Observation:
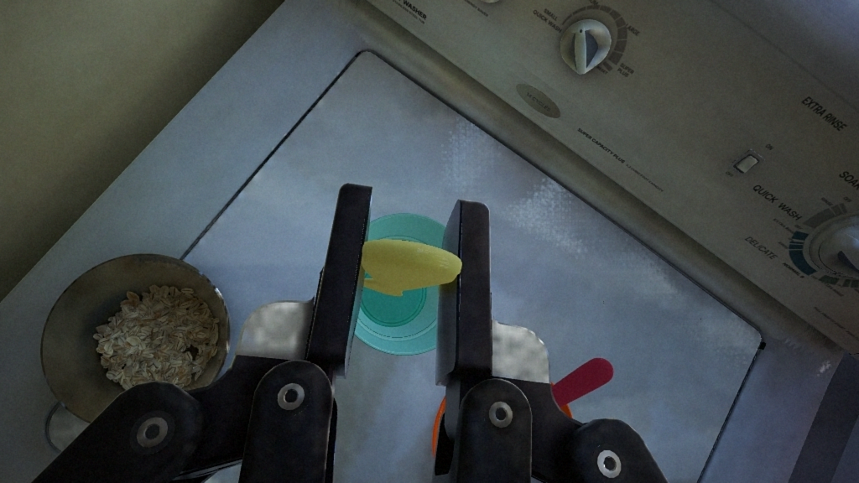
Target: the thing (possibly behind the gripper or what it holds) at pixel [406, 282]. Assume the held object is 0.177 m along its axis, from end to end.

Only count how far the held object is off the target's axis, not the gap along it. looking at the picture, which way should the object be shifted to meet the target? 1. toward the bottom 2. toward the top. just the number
2
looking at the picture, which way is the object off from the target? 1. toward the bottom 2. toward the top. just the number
1
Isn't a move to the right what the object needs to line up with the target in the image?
Yes
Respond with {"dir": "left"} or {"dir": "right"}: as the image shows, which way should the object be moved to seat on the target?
{"dir": "right"}
